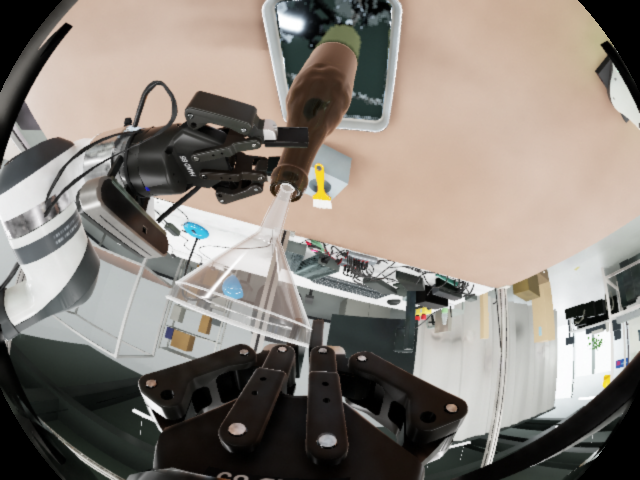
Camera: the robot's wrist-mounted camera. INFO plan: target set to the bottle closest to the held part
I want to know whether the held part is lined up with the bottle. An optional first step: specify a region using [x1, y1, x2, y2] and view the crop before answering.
[250, 150, 350, 250]
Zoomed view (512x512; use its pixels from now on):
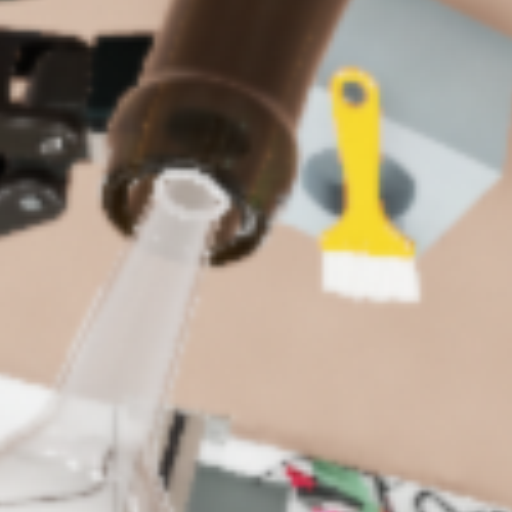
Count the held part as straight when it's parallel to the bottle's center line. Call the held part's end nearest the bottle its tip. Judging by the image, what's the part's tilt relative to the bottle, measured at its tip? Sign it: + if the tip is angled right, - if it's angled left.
3°
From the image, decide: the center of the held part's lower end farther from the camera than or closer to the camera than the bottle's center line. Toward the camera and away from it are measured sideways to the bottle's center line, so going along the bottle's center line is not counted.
Closer
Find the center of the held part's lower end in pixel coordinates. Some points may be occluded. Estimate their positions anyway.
(192,191)
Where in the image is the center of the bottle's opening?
(182,216)
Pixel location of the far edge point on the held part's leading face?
(185,212)
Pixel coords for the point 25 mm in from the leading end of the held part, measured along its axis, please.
(139,322)
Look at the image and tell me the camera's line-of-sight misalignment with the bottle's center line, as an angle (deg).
54
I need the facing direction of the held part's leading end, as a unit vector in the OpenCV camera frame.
[0.24, -0.87, 0.43]
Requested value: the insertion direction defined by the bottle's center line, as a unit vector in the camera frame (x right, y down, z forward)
[0.18, -0.88, 0.45]
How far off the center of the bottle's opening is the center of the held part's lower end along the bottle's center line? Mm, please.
2.4 mm
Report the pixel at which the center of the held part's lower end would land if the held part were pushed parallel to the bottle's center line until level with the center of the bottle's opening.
(195,180)
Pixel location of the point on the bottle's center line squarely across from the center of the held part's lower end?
(178,227)
